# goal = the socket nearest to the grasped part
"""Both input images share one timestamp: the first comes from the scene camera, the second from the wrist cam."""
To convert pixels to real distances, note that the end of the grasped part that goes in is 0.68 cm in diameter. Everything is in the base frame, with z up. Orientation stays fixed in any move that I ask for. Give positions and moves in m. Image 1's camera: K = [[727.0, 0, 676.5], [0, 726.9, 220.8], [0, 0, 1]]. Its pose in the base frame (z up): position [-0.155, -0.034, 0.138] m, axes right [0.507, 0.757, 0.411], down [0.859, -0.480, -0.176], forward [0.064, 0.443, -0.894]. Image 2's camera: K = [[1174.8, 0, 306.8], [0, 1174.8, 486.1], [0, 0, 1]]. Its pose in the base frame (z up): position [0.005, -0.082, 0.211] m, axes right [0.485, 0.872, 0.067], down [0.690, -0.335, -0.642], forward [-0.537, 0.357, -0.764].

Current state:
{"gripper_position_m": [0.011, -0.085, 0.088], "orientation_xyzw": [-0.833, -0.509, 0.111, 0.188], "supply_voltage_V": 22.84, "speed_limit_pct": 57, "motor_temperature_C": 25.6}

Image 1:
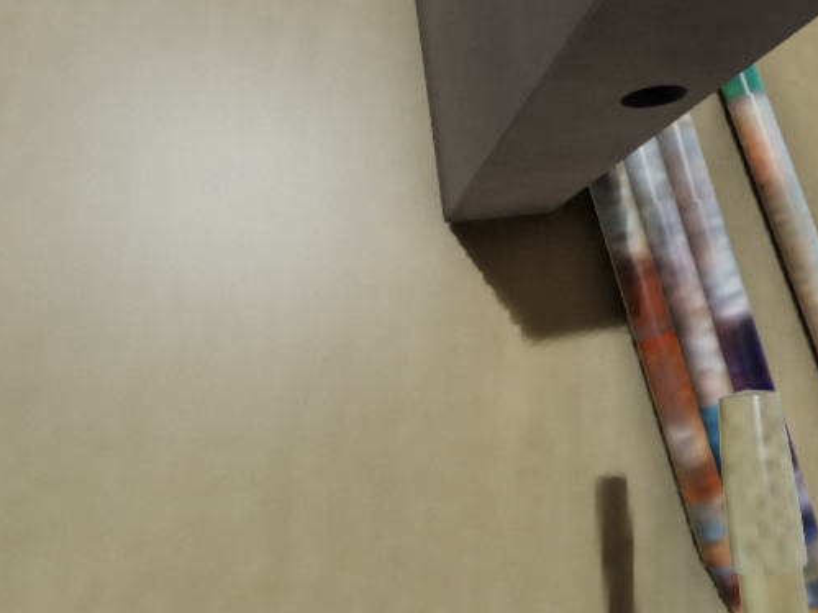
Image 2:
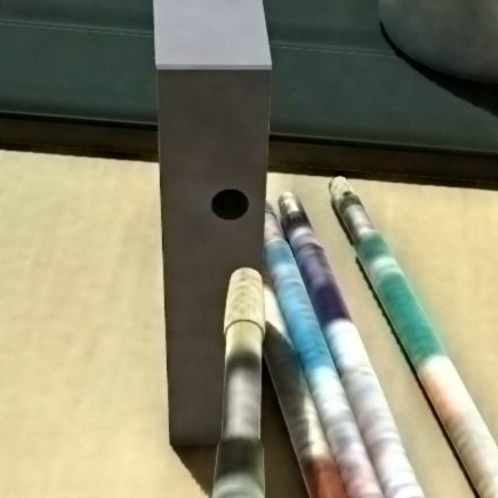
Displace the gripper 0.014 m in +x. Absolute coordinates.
[0.025, -0.085, 0.088]
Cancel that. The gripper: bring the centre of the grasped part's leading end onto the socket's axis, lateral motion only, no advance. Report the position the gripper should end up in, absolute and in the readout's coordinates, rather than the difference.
[0.011, -0.086, 0.081]
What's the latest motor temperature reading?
25.6 C
